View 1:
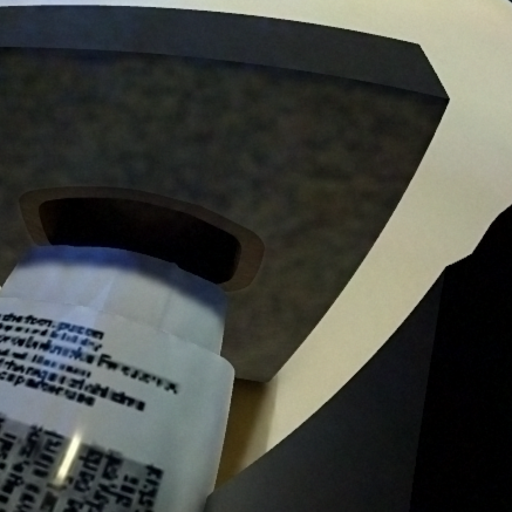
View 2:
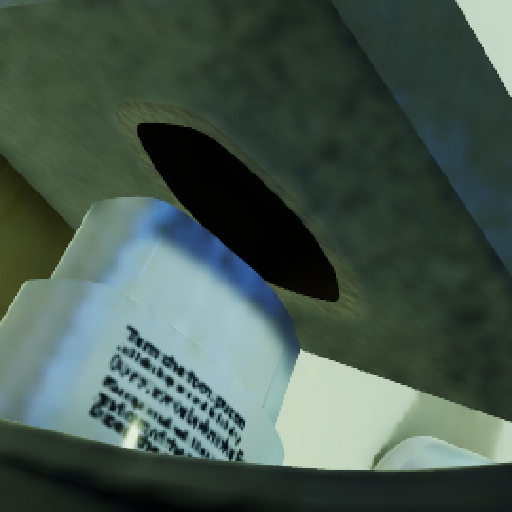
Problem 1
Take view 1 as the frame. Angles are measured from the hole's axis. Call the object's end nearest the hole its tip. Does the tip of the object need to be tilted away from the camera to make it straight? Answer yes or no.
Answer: no
